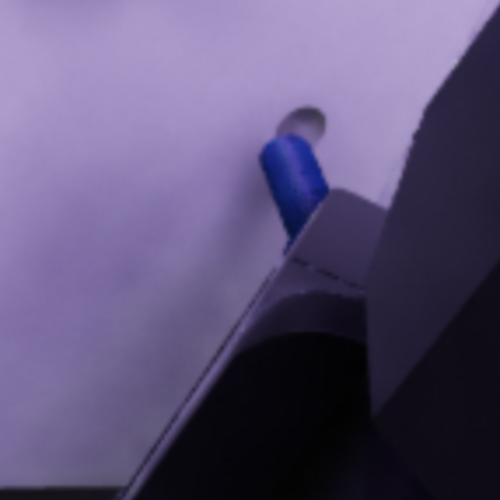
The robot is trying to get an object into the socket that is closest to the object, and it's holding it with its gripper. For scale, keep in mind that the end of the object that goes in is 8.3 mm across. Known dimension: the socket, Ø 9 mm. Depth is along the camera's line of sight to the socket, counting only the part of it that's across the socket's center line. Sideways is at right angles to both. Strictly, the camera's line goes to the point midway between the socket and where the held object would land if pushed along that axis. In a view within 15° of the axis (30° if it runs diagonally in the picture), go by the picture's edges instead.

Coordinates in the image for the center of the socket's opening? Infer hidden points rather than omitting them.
[301, 131]
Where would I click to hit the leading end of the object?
[285, 153]
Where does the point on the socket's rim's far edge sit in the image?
[313, 147]
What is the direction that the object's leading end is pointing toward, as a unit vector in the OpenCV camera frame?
[-0.34, -0.54, 0.77]
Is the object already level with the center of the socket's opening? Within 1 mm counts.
No
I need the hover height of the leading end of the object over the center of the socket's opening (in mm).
7.0
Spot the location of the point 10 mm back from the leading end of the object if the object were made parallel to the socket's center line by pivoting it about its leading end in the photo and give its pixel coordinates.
[313, 191]
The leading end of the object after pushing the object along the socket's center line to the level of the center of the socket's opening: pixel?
[266, 128]
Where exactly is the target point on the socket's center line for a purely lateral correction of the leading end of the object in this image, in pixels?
[320, 156]
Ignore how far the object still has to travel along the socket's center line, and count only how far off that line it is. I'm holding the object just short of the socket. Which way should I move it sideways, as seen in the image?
Right.
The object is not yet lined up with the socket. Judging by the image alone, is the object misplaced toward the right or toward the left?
Toward the left
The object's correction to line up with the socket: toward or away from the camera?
Away
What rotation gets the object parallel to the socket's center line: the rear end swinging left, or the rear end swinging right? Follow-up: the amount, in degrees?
9.4 deg right
